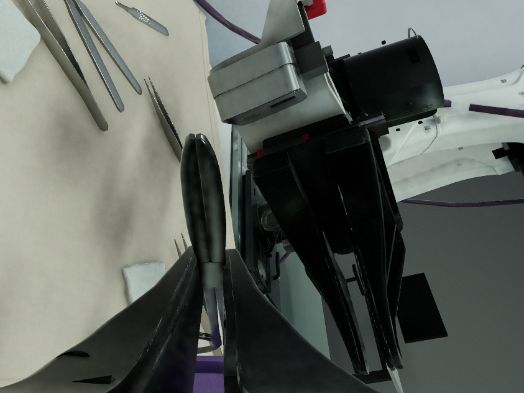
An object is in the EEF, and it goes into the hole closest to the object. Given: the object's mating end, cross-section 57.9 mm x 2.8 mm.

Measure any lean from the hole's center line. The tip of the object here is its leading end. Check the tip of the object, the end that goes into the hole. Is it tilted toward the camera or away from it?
Away from it
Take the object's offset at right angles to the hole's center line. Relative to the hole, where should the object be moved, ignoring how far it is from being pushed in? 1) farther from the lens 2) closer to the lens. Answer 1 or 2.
1
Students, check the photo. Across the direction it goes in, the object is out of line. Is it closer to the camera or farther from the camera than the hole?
Closer
